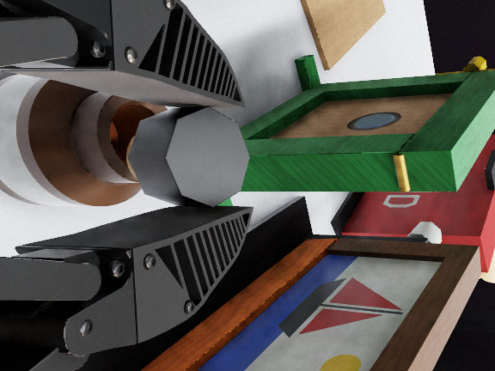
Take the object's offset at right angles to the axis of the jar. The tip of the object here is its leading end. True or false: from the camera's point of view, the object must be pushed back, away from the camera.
True

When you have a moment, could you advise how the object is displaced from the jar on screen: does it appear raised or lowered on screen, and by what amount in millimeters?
Lowered, 7.8 mm

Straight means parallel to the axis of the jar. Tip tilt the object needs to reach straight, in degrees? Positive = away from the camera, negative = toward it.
-8°

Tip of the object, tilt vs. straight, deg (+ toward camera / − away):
-8°

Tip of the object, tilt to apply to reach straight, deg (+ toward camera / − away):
8°
